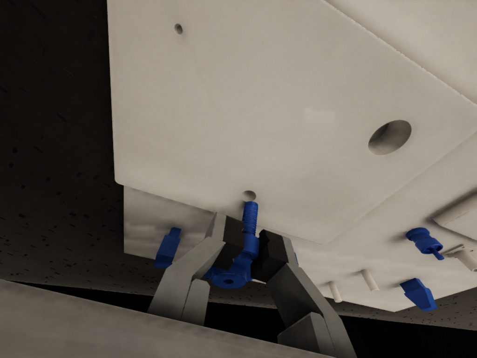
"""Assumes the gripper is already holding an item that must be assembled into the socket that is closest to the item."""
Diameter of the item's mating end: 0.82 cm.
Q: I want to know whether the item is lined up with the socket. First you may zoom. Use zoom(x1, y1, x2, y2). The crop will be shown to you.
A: zoom(200, 180, 300, 280)
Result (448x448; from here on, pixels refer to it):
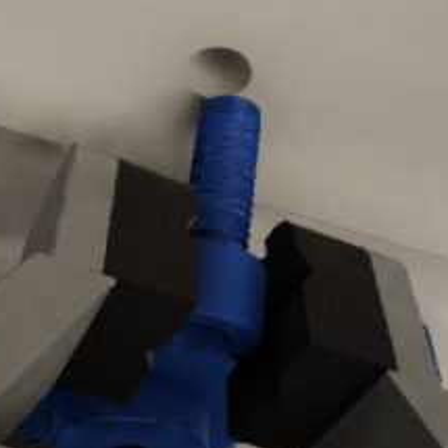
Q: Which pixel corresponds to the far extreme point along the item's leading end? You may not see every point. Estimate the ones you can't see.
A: (232,129)
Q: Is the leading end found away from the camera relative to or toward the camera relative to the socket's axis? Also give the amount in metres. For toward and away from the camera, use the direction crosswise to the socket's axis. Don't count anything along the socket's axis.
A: away, 0.0036 m
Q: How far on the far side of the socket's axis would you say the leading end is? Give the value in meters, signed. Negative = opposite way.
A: +0.0036
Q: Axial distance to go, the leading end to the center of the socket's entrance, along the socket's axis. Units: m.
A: 0.0037 m
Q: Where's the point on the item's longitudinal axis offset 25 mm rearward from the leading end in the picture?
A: (205,303)
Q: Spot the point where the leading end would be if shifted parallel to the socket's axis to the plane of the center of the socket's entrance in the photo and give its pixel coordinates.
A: (230,93)
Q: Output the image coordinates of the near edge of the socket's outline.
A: (215,48)
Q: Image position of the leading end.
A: (231,112)
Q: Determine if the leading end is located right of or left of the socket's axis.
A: right
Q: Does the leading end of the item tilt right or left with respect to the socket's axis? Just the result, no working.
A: right
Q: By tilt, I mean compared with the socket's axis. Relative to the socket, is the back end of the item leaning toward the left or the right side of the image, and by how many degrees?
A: Toward the left side, 9 degrees
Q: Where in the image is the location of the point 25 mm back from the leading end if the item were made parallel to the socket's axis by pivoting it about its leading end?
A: (239,284)
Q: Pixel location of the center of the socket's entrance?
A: (217,74)
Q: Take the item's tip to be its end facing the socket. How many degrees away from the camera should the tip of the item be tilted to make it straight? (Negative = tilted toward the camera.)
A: 11°
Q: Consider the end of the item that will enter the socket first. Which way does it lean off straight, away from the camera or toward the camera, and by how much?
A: Toward the camera, 11°
